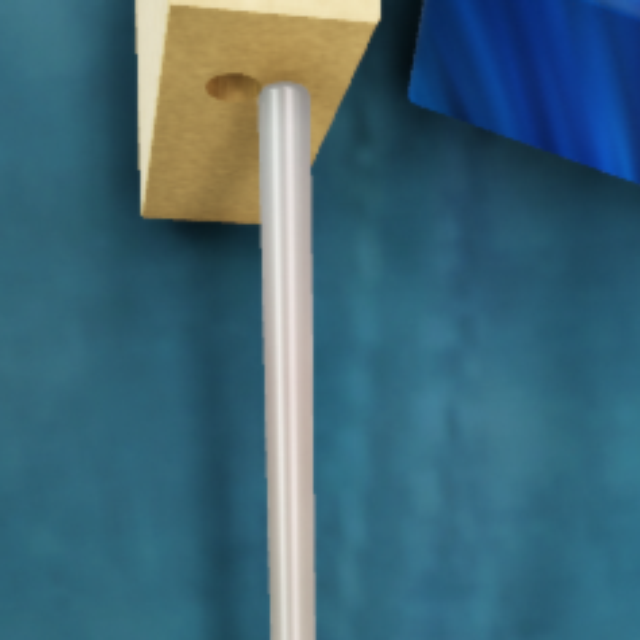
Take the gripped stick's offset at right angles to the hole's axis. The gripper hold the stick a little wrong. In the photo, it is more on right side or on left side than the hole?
Right side

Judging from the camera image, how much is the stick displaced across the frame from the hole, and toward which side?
5.8 mm toward the right

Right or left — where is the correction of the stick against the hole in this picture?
Left

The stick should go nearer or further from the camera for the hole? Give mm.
Further, 4.2 mm.

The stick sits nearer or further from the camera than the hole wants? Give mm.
Nearer, 4.2 mm.

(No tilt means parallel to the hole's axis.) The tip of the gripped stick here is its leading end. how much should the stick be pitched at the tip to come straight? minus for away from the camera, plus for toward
-8°

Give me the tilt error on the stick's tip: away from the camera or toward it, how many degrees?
Toward the camera, 8°

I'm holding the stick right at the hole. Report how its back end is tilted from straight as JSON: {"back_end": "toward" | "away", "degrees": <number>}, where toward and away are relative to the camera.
{"back_end": "away", "degrees": 8}
